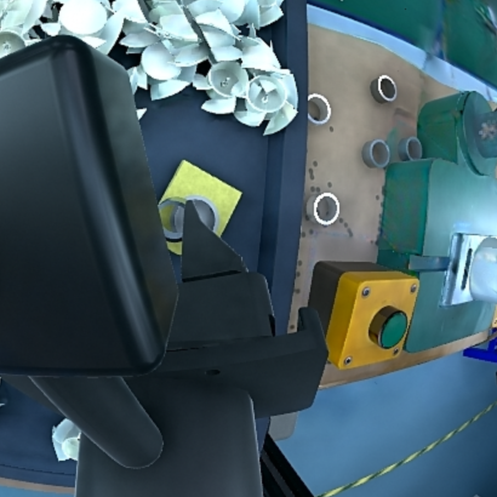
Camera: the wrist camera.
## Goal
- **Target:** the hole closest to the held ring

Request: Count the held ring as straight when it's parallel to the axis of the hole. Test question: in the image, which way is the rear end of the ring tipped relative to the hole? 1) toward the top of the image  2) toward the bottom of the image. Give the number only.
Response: 2
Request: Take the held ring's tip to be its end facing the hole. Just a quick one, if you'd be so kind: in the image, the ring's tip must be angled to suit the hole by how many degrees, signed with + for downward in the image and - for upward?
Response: +11°
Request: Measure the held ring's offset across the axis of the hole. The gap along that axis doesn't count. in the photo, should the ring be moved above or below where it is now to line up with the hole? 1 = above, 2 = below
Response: 2
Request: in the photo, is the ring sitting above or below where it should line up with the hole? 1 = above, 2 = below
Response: 1
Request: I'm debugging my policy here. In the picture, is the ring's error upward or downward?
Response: Upward
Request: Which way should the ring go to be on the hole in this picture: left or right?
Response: right
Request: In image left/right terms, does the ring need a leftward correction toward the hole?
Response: No
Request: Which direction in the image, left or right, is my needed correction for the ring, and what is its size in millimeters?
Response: Right, 12.8 mm
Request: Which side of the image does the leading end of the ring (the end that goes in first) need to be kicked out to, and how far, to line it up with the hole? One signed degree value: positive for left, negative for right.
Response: 17°
